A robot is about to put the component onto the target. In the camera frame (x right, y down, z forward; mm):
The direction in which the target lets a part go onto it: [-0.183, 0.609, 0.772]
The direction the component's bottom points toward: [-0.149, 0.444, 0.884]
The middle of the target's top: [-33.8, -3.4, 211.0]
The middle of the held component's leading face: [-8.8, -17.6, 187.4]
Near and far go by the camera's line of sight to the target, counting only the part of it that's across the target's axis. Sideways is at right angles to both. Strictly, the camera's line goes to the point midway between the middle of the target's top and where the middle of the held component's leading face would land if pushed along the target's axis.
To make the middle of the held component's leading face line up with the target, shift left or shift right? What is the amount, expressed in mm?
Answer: Left, 19.8 mm
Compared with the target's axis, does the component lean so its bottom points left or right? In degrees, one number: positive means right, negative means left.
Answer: 1
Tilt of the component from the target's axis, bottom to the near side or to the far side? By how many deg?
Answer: Far side, 12°
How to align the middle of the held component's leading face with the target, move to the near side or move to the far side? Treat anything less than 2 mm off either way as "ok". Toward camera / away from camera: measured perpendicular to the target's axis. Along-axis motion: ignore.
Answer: Far side
